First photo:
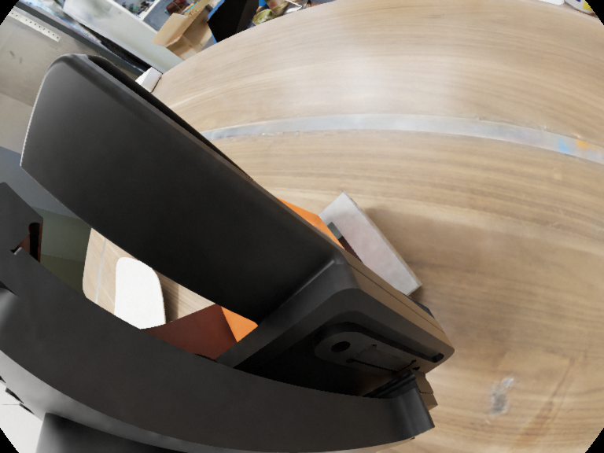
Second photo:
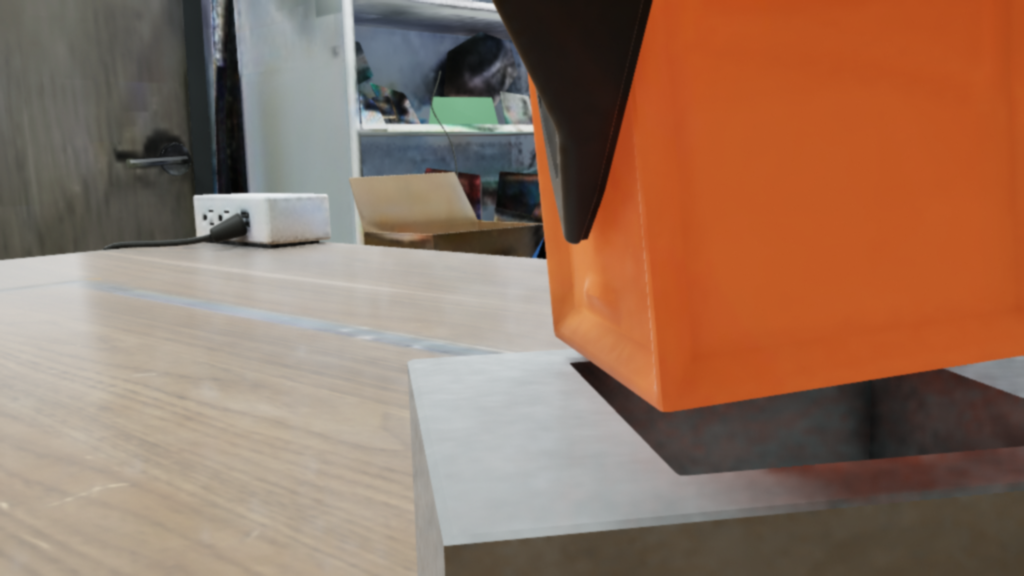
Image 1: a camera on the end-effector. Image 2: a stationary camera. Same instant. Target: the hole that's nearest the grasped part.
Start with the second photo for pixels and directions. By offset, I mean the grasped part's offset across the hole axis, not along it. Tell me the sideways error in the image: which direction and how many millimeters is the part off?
Left, 3.9 mm

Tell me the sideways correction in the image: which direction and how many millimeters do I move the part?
Right, 3.9 mm

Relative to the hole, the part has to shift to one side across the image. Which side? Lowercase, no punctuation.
right

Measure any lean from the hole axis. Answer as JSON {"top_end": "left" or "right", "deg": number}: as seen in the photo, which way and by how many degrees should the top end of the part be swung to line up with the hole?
{"top_end": "right", "deg": 4.4}

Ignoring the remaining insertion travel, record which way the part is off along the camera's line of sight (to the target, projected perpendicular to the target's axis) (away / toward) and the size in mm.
Away, 4.4 mm

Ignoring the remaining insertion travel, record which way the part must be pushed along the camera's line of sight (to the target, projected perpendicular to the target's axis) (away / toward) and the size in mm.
Toward, 4.4 mm
